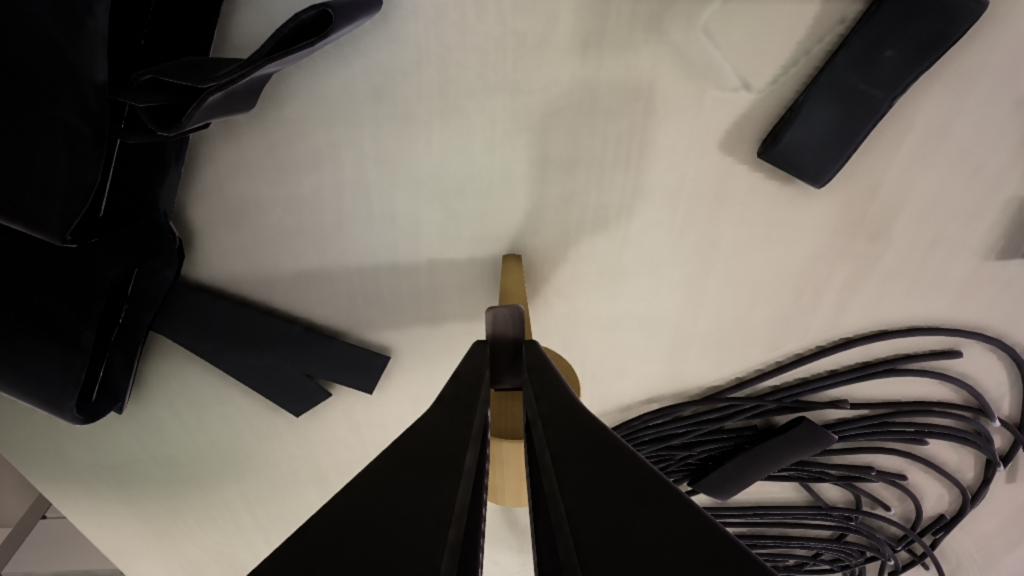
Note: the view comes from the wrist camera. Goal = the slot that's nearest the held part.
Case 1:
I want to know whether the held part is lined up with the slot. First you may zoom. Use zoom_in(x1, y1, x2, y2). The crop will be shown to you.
zoom_in(400, 230, 630, 460)
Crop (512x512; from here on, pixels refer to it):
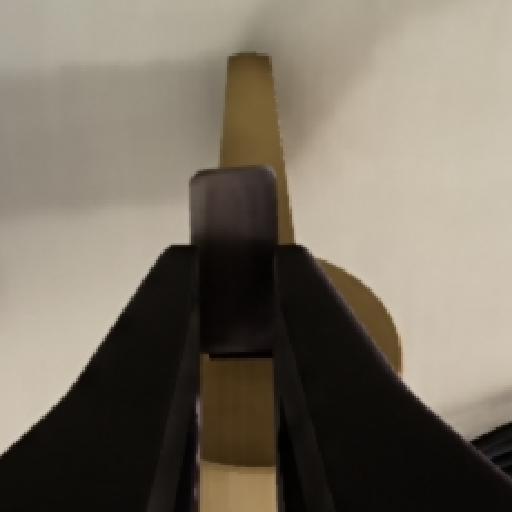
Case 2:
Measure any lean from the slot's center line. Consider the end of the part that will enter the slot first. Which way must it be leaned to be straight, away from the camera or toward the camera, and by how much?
Away from the camera, 17°
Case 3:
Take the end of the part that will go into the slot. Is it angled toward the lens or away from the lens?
Toward the lens
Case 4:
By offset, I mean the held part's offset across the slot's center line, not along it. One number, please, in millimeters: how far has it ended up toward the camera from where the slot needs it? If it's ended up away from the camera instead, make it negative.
+9.3 mm
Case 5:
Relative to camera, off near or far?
Near
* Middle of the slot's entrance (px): (256, 347)
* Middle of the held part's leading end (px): (236, 348)
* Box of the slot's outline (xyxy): [207, 335, 306, 359]
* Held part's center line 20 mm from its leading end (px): (230, 170)
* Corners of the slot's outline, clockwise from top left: (208, 337), (305, 335), (306, 357), (207, 359)
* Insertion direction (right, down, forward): [0.02, 0.79, 0.61]
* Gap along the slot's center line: 10.2 mm
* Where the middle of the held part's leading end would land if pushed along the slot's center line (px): (238, 412)
